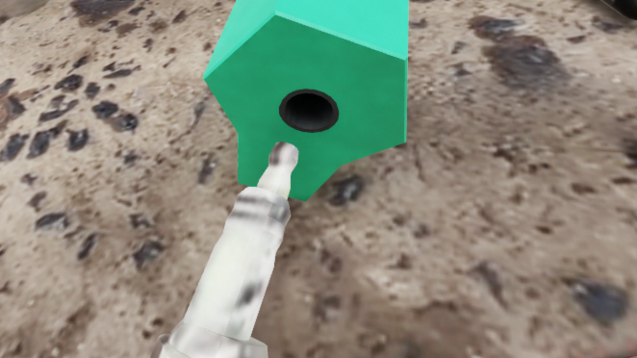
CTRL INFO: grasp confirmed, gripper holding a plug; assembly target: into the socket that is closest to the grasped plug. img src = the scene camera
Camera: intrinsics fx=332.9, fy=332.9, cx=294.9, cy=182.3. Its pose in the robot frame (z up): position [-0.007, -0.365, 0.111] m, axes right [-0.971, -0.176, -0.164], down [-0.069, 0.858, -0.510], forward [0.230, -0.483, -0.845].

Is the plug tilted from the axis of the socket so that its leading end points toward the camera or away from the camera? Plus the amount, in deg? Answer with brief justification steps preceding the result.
If it were straight, the plug would be seen about 56° from end-on
It's seen about 66° from end-on
Its back end leans 66 - 56 = 10° away from the camera, so its leading end points toward the camera
=> toward, 10 deg

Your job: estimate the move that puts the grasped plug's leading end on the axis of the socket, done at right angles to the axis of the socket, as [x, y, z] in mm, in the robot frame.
[-0.2, 0.0, -9.2]

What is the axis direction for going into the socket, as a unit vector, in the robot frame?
[0.00, -1.00, 0.00]

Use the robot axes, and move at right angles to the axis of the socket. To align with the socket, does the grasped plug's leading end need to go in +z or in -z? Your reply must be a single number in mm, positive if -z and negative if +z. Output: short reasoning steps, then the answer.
Move right ≈ 2.9 mm, along [-0.96, 0.00, -0.29]
Move away from the camera ≈ 8.7 mm, along [0.29, 0.00, -0.96]
z: 2.9 × -0.29 + 8.7 × -0.96 = -9.2 mm
=> 9.2

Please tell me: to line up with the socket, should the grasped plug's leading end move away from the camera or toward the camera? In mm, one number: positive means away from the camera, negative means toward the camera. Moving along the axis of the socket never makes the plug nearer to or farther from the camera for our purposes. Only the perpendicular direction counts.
8.7

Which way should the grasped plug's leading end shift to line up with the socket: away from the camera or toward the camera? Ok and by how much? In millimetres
away, 8.7 mm

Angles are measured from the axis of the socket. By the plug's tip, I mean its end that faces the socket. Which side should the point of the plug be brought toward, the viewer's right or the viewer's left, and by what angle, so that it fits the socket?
The viewer's left, 8°

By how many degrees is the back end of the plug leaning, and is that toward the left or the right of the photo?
8°, toward the left.
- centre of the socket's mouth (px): x=308, y=112
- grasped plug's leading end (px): x=286, y=148
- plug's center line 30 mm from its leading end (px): x=227, y=300
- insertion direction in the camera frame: [0.18, -0.86, 0.48]
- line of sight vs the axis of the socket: 49 deg
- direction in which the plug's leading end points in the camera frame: [0.33, -0.89, 0.33]
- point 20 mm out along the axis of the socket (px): x=293, y=181
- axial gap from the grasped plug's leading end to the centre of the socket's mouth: 17.9 mm
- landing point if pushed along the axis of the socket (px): x=301, y=84
